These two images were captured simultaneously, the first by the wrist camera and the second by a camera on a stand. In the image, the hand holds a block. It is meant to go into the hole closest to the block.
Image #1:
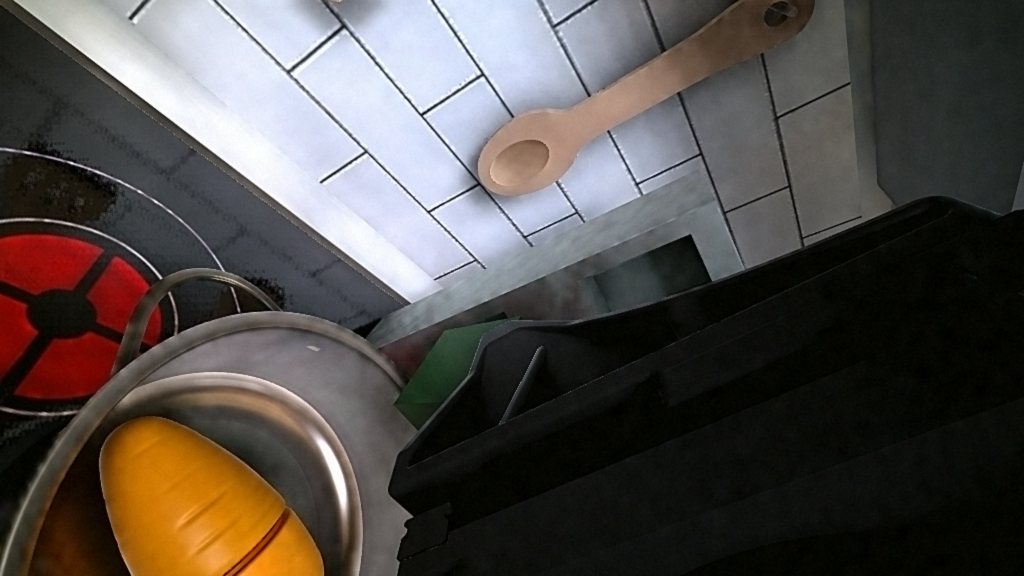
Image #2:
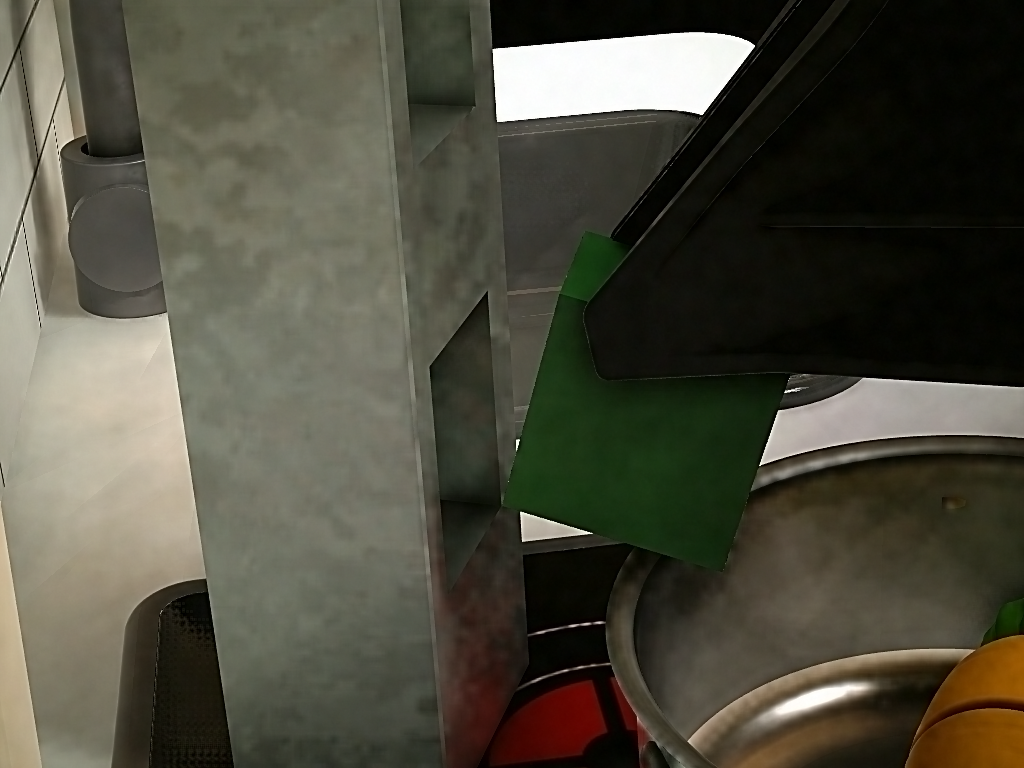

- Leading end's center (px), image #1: (498,348)
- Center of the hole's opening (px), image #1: (480,356)
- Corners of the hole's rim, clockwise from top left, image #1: (423,345), (503,311), (540,368), (460,396)
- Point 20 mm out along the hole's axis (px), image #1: (467,386)
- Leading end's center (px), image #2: (543,366)
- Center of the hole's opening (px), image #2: (467,441)
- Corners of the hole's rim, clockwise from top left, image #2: (487,290), (501,505), (447,595), (429,366)
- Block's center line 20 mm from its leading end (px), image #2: (662,402)
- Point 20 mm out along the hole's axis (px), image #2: (579,451)
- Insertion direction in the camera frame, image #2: [-0.96, -0.08, 0.28]
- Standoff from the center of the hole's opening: 17.4 mm
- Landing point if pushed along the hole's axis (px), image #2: (442,358)
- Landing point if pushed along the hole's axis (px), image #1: (508,324)
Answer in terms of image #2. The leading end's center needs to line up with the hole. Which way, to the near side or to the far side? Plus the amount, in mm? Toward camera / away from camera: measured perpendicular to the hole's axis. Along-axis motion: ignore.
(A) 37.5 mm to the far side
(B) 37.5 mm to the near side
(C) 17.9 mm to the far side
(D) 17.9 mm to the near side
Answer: C
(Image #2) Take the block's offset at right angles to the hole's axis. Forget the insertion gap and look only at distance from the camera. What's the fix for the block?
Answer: Move it away from the camera.
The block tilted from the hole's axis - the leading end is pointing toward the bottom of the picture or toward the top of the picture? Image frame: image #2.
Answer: Up
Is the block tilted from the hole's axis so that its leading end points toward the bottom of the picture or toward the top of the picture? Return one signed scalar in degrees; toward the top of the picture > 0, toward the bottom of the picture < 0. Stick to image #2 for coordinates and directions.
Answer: 12
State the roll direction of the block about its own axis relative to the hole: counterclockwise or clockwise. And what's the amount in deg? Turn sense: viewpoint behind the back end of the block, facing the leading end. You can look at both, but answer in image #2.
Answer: 2° clockwise
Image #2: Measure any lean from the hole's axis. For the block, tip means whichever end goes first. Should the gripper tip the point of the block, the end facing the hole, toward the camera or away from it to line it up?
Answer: Away from it
